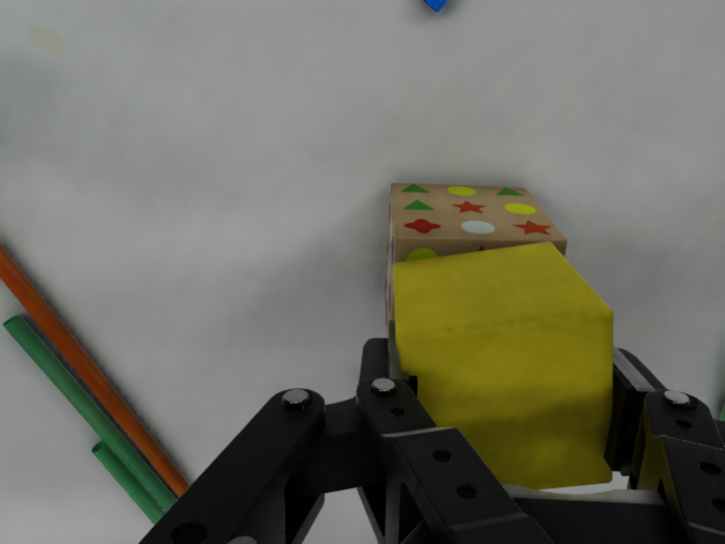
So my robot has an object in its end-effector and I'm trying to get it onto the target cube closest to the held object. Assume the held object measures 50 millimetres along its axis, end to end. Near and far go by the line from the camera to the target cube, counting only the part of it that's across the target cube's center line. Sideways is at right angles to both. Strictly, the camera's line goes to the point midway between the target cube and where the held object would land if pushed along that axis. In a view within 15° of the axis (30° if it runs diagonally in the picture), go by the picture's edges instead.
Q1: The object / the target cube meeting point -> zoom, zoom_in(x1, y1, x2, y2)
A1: zoom_in(320, 170, 630, 480)
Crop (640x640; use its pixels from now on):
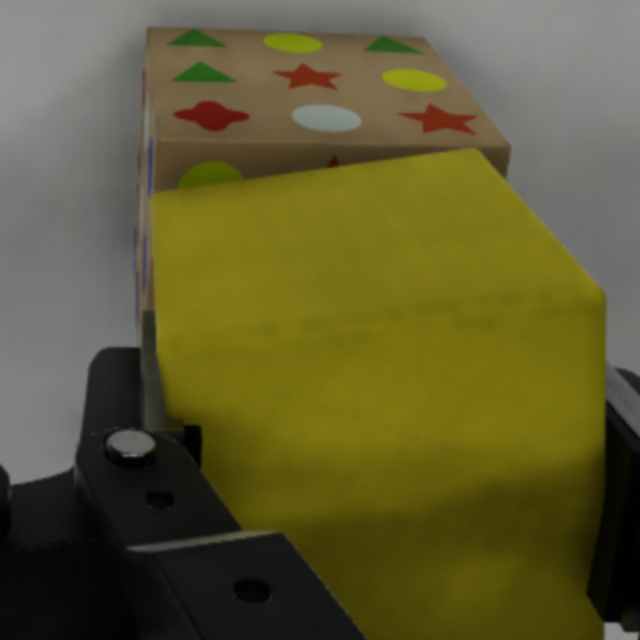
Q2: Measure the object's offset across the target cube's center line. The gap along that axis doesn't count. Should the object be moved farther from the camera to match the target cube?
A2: No
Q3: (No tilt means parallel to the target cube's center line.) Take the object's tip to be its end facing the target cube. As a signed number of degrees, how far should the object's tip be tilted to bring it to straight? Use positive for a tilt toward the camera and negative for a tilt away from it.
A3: +6°
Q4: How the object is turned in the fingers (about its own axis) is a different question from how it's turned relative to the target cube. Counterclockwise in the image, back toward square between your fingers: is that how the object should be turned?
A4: No
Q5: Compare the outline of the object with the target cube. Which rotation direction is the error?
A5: Counterclockwise
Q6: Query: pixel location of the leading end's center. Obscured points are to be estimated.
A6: (325, 313)
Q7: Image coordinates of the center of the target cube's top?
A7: (317, 296)
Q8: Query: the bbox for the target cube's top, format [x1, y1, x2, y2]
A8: [141, 140, 518, 433]
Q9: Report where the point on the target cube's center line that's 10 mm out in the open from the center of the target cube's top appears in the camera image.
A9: (328, 331)
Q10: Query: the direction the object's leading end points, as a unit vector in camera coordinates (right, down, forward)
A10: [0.04, -0.37, 0.93]
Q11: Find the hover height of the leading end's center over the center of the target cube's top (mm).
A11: 3.7 mm
